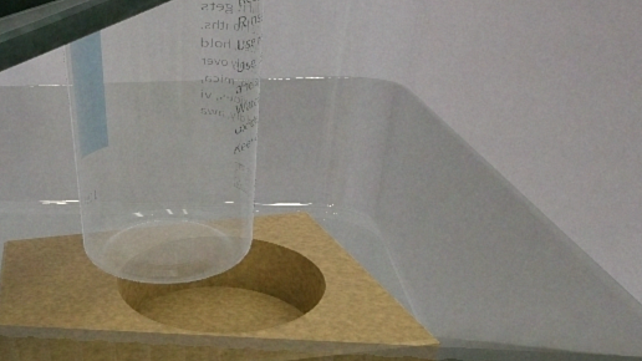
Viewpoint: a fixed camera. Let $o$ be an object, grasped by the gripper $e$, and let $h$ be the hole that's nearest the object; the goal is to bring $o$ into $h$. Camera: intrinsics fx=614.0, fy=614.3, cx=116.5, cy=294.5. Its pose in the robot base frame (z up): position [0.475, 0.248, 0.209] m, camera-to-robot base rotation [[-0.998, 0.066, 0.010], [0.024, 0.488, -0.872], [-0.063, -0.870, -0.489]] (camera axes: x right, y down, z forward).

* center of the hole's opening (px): [218, 277]
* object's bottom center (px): [167, 248]
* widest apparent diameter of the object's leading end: 162 px
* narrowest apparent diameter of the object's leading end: 71 px
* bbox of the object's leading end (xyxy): [87, 216, 249, 288]
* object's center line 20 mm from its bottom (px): [164, 162]
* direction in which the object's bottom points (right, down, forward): [0.06, 0.86, 0.50]
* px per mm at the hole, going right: 4.8
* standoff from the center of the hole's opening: 0.19 cm
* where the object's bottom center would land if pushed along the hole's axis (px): [167, 255]
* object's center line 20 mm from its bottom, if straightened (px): [164, 162]
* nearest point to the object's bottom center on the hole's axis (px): [218, 269]
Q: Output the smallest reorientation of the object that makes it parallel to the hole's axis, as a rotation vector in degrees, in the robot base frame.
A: [1, 0, 0]
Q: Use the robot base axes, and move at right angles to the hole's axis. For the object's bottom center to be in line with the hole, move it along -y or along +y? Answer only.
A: +y
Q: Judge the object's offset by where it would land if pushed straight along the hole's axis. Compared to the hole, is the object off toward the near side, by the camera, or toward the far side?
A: Toward the far side, 10.9 mm.
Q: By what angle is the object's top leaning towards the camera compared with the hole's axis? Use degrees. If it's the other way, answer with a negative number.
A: +0.9
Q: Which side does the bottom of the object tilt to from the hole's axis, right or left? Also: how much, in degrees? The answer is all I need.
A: 0.1 degrees right
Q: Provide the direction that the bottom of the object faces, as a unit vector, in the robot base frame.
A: [0.00, -0.01, -1.00]
